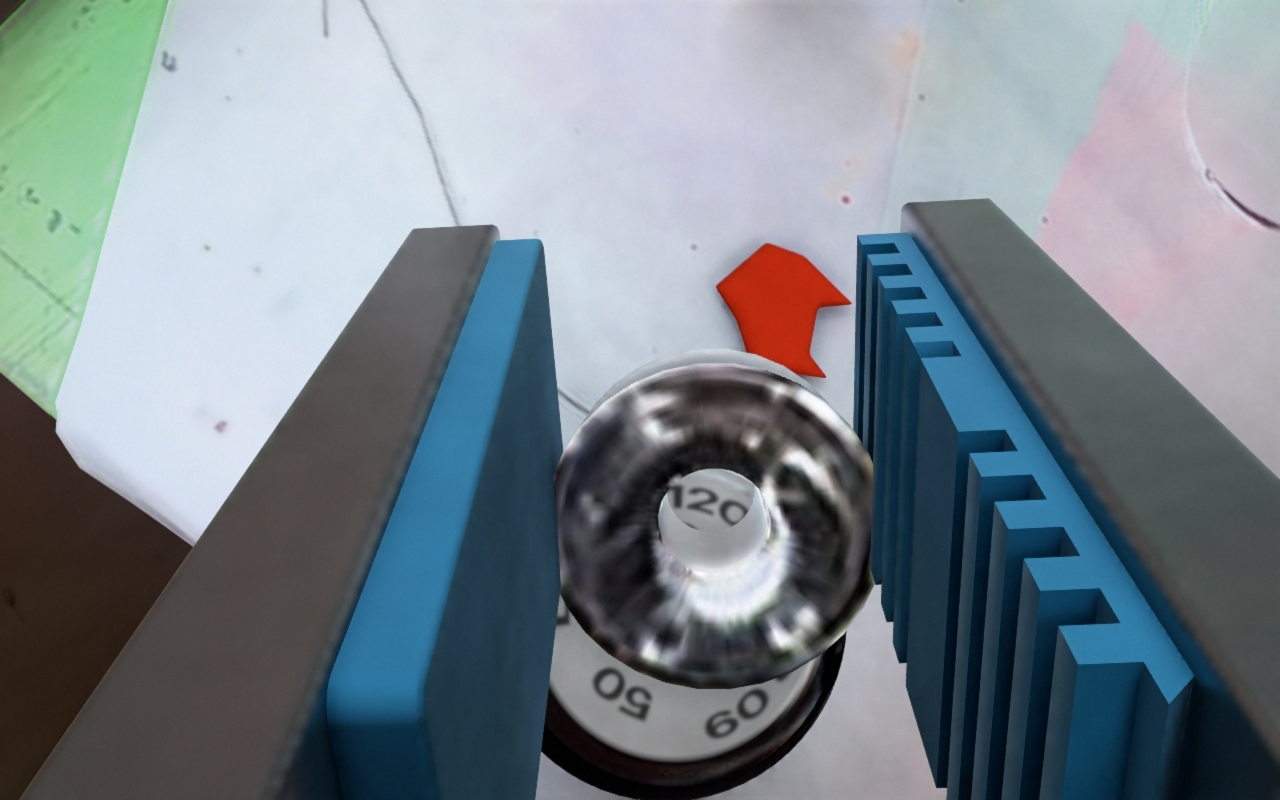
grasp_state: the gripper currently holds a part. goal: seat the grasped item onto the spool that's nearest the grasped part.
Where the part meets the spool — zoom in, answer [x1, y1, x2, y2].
[220, 10, 1010, 800]
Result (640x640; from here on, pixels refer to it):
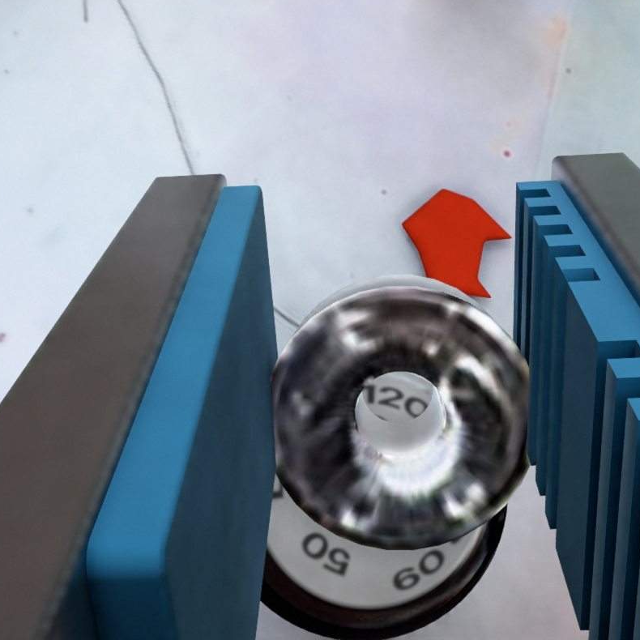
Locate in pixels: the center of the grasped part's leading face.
(397, 388)
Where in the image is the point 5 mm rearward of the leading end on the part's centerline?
(399, 405)
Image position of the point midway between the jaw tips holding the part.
(392, 296)
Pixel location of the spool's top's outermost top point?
(367, 354)
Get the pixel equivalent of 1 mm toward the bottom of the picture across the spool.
8.6
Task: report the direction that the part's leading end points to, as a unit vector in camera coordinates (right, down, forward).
[0.03, -0.20, 0.98]
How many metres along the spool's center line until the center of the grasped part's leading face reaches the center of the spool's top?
Unclear when looking along the axis: probably 0.027 to 0.039 m. A side view would help.
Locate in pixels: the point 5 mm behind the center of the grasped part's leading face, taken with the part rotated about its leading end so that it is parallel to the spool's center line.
(405, 384)
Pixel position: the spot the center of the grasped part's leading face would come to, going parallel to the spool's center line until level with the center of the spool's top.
(366, 407)
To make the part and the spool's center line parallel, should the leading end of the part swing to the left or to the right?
Left
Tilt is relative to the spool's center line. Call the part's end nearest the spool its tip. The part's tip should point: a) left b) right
a
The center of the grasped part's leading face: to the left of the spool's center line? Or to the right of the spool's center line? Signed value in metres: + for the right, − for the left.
0.000
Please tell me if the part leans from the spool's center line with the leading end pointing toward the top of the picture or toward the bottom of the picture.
Up
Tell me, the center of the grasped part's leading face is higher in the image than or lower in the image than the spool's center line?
Higher
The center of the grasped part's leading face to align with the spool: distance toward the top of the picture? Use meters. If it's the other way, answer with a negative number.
-0.010
